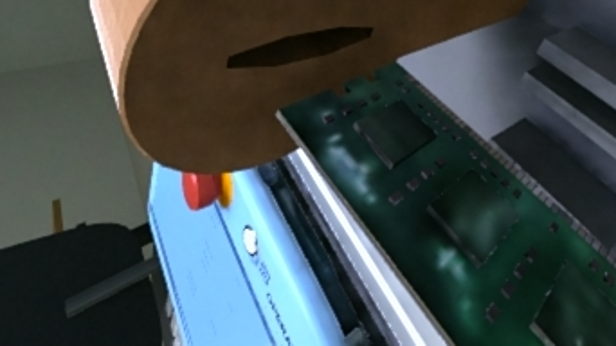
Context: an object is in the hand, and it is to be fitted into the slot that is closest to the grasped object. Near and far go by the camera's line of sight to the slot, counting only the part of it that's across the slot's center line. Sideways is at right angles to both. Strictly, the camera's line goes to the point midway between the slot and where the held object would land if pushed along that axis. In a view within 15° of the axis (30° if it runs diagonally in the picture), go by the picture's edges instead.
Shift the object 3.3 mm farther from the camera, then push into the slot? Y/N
No. That move goes the wrong way. Tilt the object's rear end 3 degrees left and 4 degrees closer to the camera, pivoting on its leading end. Shift the object 3.3 mm closer to the camera. Then push it straight in.
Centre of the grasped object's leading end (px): [344, 84]
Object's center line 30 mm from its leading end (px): [488, 235]
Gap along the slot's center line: 9.1 mm
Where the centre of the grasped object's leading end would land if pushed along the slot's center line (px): [317, 52]
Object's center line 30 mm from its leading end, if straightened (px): [479, 244]
